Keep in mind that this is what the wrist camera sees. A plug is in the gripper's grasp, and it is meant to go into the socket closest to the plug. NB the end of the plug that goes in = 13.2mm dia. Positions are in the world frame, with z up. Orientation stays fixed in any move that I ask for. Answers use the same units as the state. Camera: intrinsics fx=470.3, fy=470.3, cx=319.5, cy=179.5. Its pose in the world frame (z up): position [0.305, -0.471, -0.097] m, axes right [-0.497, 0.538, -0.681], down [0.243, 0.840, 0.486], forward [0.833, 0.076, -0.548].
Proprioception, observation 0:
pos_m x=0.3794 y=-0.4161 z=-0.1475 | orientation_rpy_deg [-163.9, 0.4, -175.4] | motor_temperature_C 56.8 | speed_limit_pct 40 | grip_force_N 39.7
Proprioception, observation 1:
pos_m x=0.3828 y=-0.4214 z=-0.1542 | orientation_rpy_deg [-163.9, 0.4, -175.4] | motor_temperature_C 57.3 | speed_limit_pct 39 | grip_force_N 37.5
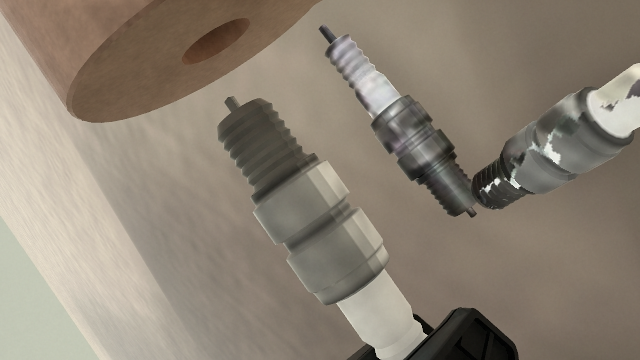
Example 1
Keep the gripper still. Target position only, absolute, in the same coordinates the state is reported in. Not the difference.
x=0.3828 y=-0.4214 z=-0.1542
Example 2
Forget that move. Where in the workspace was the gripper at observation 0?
x=0.3794 y=-0.4161 z=-0.1475
